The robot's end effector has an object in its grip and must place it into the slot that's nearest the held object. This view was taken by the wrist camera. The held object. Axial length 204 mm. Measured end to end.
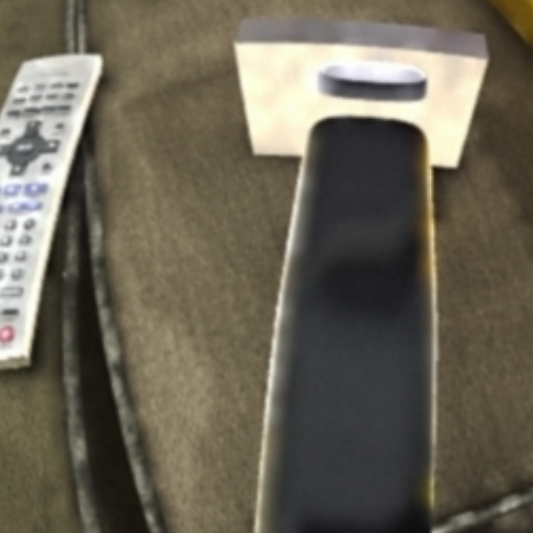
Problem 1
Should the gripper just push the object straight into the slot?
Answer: Not yet. Shift the object 7.4 mm away from the camera. Then guide it straight in.
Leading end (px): (368, 129)
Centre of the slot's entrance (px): (372, 82)
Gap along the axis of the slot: 33.7 mm
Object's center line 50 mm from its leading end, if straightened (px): (360, 248)
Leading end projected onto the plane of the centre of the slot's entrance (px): (373, 68)
